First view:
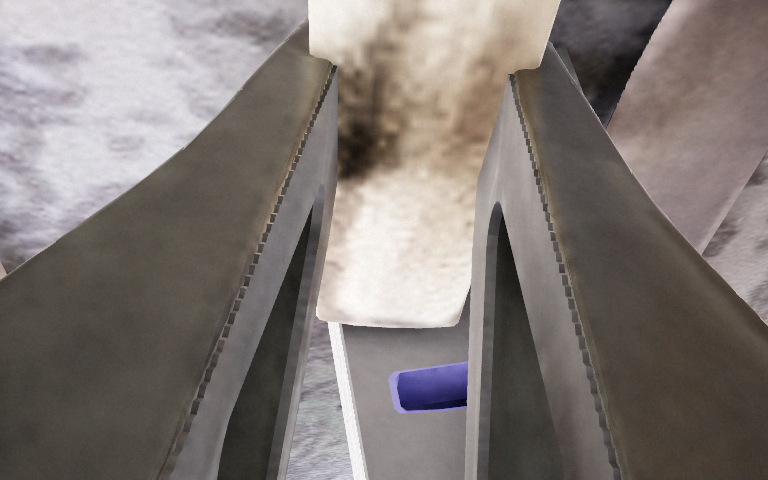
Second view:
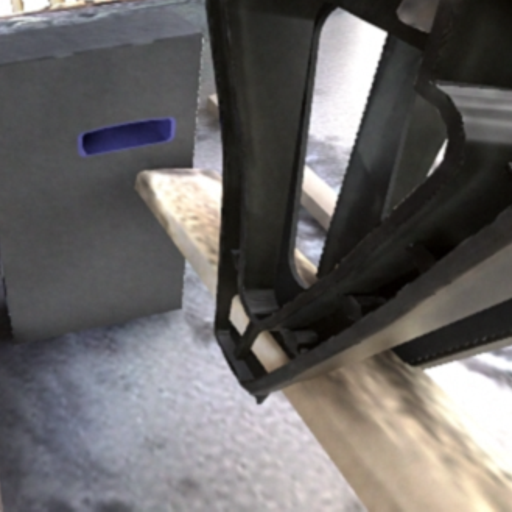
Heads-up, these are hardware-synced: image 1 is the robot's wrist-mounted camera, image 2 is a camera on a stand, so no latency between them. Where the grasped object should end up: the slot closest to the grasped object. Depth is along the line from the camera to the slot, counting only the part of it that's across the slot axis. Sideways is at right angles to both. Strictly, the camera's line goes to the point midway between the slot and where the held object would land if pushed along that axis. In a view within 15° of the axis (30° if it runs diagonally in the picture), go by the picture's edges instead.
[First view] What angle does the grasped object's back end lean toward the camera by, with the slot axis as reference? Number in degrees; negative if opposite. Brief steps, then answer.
If it were straight, the grasped object would be seen about 28° from end-on
It's seen about 24° from end-on
Its back end leans 28 - 24 = 4° toward the camera, so its leading end points away from the camera
Answer: 4
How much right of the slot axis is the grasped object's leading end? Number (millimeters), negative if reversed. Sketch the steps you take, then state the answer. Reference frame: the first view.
Leading end at (387, 309), slot at (470, 383)
Gap along the axis ≈ 4.9 mm
Pushed straight in, it lands at (385, 323)
Its miss has a component of 97.3 px left
Scale that way ≈ 6.37 px/mm
Offset = 97.3 / 6.37 = 15.3 mm
Answer: -15.3
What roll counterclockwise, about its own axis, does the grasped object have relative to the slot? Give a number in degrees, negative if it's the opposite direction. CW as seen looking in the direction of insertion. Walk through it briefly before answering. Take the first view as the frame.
Across its leading end, its midline runs from (316, 306) to (458, 312)
Matched to the slot, that would run from (317, 319) to (456, 299)
So it's rolled about 12° clockwise
Answer: -12
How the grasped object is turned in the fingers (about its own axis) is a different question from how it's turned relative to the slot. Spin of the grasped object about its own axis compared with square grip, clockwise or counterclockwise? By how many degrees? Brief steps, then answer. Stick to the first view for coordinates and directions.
Across its leading end, its midline runs from (316, 306) to (458, 312)
Square in the fingers, that would run from (317, 302) to (458, 316)
So it's rolled about 3° counterclockwise
Answer: Counterclockwise, 3 deg
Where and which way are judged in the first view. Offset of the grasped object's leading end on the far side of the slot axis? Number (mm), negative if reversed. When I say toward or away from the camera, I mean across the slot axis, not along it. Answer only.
6.4
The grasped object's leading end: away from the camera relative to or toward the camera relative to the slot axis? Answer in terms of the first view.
Away
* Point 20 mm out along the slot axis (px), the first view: (492, 325)
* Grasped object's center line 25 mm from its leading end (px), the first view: (398, 231)
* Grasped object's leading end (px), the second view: (175, 179)
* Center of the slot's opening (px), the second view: (127, 136)
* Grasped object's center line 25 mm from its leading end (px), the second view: (227, 237)
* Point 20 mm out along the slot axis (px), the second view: (158, 181)
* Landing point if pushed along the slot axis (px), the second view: (168, 168)
